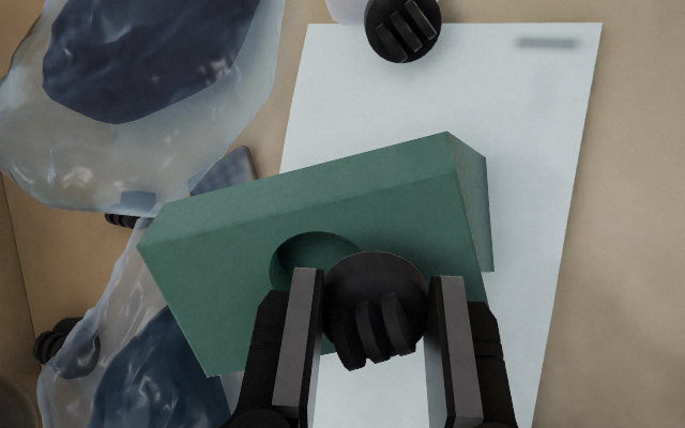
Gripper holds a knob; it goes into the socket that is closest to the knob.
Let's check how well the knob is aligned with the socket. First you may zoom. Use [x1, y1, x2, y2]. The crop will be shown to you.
[140, 88, 480, 428]
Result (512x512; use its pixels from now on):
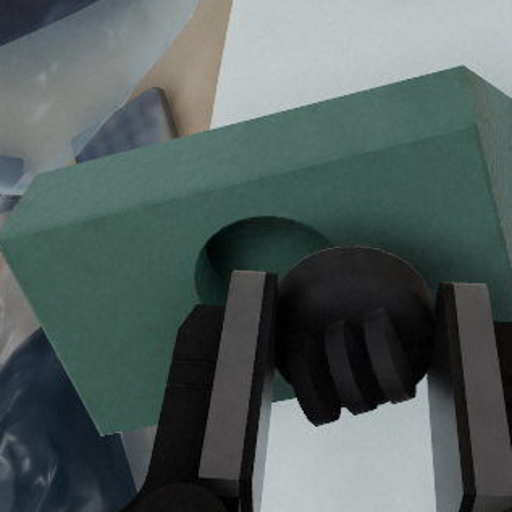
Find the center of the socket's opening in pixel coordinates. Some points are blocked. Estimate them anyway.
(271, 282)
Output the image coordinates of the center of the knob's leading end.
(352, 311)
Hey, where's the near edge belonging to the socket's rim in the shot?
(275, 216)
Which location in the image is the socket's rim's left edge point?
(193, 275)
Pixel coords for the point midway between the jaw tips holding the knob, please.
(355, 348)
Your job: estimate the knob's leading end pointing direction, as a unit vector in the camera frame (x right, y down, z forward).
[0.05, -0.50, 0.87]
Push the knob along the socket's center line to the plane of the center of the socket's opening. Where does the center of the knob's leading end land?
(353, 271)
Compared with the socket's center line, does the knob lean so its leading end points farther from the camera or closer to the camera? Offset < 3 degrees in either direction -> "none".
none
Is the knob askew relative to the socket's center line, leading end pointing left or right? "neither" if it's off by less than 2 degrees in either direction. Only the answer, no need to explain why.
neither
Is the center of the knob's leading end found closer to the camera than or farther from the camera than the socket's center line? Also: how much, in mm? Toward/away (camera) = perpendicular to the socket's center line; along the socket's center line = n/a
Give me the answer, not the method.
Closer, 4 mm
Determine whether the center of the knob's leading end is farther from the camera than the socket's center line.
No
